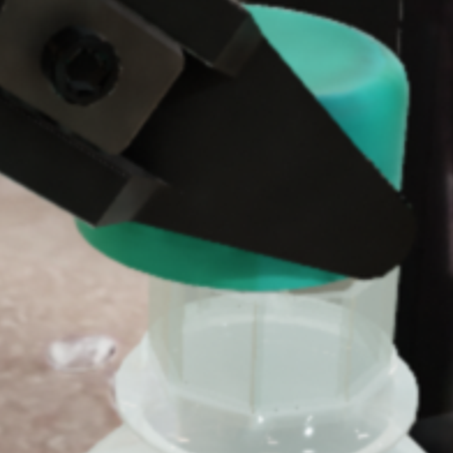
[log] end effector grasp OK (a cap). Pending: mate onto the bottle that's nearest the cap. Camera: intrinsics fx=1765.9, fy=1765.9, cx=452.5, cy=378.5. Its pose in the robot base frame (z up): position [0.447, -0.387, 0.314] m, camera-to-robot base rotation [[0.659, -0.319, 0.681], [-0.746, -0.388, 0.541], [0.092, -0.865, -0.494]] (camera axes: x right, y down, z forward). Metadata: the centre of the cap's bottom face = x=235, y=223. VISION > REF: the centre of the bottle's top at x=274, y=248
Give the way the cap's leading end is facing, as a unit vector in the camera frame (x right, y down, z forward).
[-0.12, 0.87, 0.48]
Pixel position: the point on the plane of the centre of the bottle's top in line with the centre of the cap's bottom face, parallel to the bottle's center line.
x=233, y=273
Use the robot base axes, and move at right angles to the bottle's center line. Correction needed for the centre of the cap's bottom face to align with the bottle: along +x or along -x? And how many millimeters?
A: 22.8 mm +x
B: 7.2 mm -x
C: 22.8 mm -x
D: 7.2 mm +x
D
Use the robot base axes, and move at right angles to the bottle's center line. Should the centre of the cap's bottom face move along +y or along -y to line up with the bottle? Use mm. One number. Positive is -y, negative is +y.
-1.8
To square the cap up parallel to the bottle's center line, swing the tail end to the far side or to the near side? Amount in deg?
Near side, 1°
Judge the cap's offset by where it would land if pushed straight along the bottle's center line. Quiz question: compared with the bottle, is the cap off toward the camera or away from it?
Toward it
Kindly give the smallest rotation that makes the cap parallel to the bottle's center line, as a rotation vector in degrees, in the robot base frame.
[0, -2, 0]
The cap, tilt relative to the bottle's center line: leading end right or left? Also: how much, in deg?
Left, 2°
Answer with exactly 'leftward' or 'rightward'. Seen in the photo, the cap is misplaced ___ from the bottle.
leftward
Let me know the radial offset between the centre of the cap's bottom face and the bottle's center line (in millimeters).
7.4 mm
